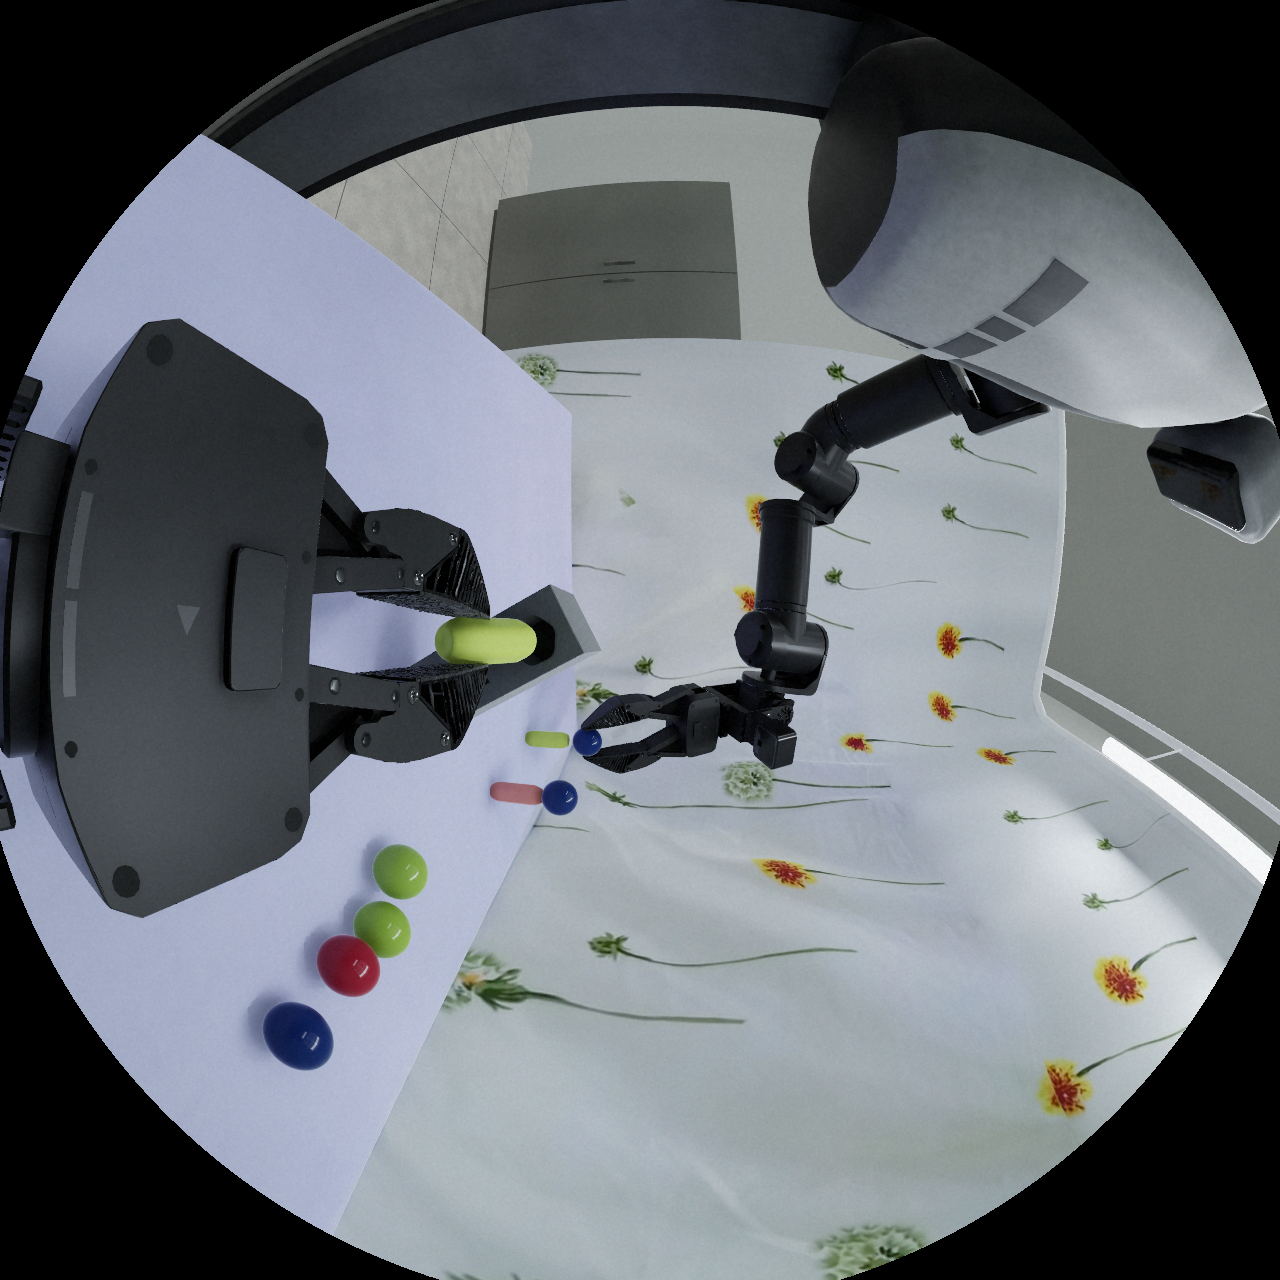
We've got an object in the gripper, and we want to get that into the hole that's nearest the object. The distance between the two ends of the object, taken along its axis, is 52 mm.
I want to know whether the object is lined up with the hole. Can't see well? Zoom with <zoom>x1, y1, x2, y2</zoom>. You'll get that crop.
<zoom>420, 560, 610, 750</zoom>
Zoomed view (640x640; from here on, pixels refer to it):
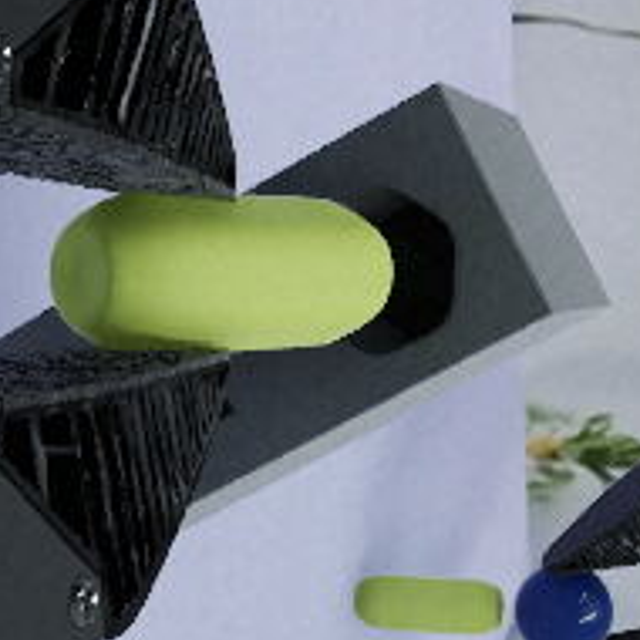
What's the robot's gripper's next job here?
Tilt the object's rear end 23° toward the viewer, pivoting on its leading end. Then slide it straight in.
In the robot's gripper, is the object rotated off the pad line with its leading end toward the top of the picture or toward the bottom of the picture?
Up
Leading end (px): (360, 271)
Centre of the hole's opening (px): (378, 270)
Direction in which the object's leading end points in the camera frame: [0.46, 0.00, 0.89]
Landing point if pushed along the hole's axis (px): (377, 271)
